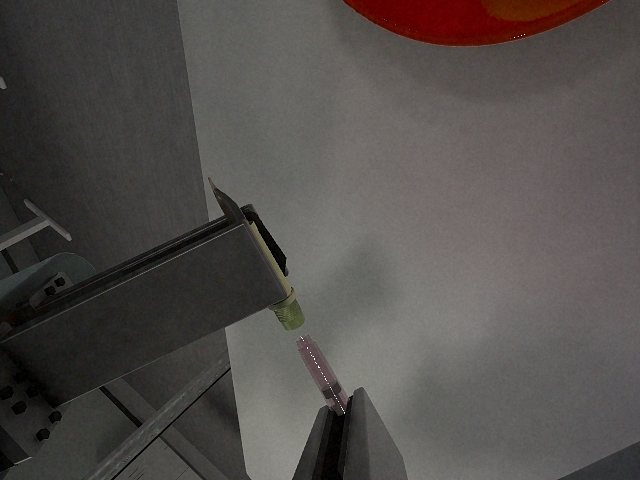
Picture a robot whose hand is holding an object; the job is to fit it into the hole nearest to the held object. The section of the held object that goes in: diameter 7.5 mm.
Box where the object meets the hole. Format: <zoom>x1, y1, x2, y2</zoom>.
<zoom>260, 280, 390, 410</zoom>
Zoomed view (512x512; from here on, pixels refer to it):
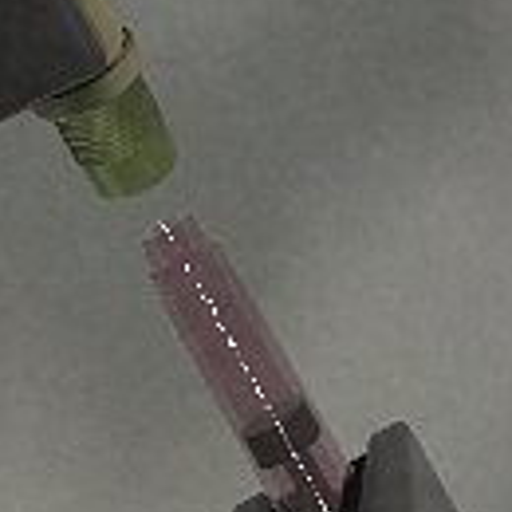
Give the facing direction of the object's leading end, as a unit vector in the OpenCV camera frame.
[-0.50, -0.87, 0.01]
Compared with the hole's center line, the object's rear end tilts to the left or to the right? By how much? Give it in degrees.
Right, 1°
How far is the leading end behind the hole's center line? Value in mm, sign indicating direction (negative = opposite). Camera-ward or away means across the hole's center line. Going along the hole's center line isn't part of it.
-5.4
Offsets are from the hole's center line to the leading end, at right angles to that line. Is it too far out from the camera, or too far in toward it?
Too far in toward the camera, 5.4 mm.
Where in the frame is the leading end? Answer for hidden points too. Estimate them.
(164, 225)
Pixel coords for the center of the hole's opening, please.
(138, 172)
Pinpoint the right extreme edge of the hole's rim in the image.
(173, 152)
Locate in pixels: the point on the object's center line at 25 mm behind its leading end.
(301, 466)
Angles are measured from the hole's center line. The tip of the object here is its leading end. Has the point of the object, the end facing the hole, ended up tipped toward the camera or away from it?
Away from it
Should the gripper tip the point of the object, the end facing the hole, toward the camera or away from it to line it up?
Toward the camera
